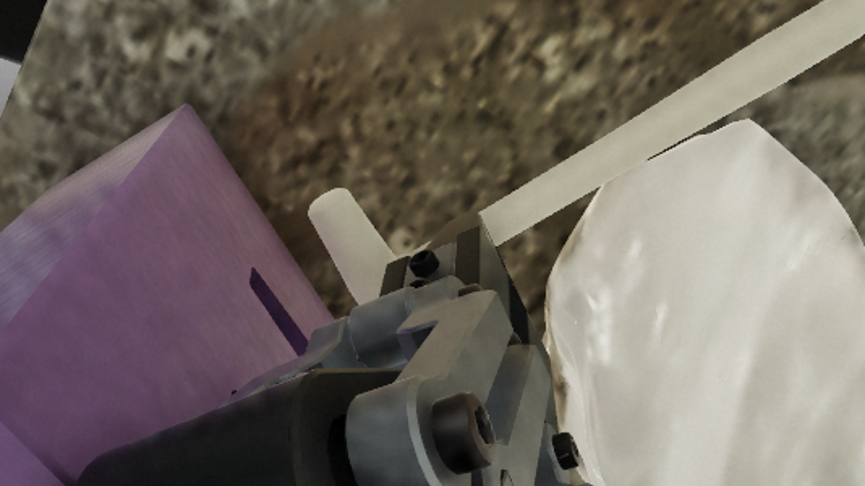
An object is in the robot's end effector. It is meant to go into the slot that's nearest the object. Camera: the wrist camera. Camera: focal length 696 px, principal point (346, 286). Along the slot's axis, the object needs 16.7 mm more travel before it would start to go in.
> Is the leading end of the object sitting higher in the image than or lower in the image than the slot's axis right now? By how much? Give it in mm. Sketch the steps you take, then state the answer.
Leading end at (359, 306), slot at (312, 361)
Gap along the axis ≈ 16.7 mm
Pushed straight in, it lands at (300, 338)
Its miss has a component of 26.3 px toward the top of the picture
Scale that way ≈ 4.1 px/mm
Offset = 26.3 / 4.1 = 6.4 mm
Answer: Higher, 6.4 mm
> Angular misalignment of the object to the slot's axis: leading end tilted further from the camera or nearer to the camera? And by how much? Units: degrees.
Nearer, 4°
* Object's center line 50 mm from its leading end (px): (542, 197)
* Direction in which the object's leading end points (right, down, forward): [-0.85, 0.51, 0.10]
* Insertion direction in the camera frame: [-0.87, 0.47, 0.17]
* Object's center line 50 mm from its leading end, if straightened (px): (549, 204)
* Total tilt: 5°
